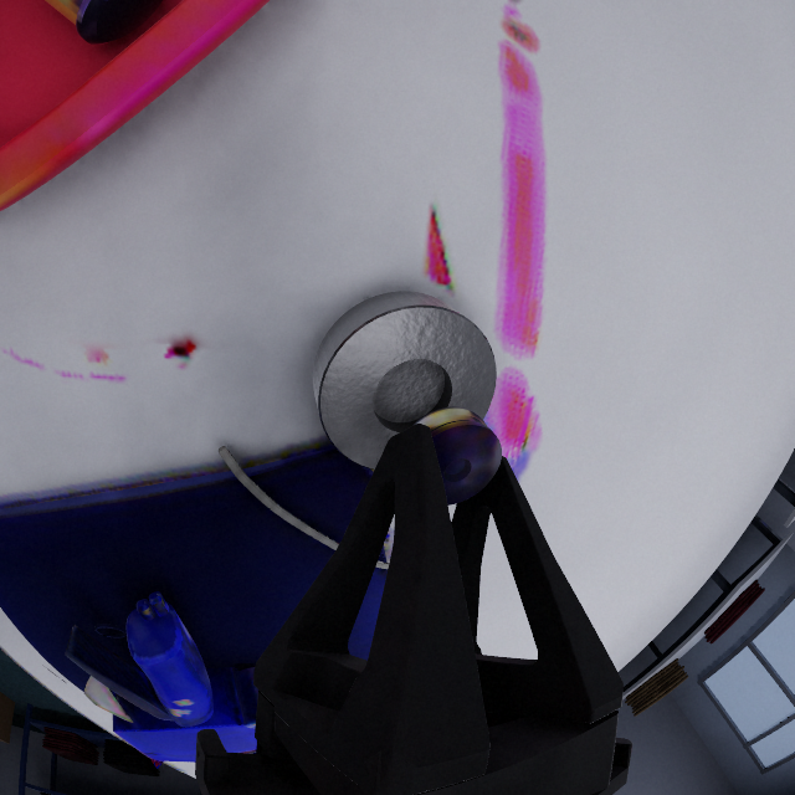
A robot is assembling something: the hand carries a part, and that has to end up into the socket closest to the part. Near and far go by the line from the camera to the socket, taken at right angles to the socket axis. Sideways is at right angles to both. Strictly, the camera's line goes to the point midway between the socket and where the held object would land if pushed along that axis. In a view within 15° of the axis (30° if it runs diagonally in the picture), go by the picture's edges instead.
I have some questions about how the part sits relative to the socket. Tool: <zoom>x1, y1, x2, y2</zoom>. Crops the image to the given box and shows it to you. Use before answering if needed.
<zoom>300, 300, 530, 530</zoom>
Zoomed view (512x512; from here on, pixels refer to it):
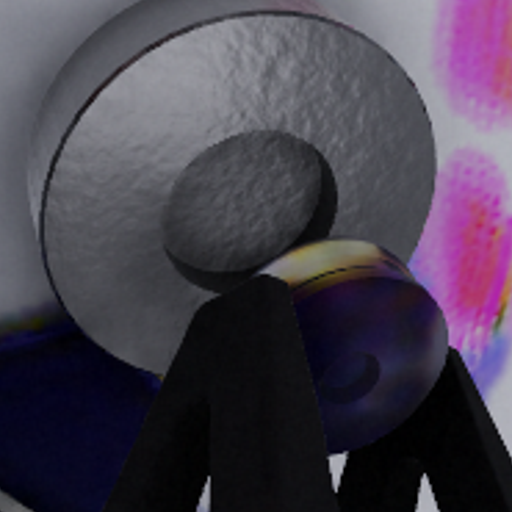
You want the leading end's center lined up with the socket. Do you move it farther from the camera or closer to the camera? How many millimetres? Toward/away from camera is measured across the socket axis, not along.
2.5 mm closer
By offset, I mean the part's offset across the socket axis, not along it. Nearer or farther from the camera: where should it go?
nearer
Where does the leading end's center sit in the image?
[317, 325]
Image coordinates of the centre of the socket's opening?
[252, 216]
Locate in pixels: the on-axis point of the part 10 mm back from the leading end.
[346, 371]
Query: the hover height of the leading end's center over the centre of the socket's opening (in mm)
25.5
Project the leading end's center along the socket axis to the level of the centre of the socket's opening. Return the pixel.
[254, 230]
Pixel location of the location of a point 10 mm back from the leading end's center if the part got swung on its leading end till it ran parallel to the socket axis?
[347, 371]
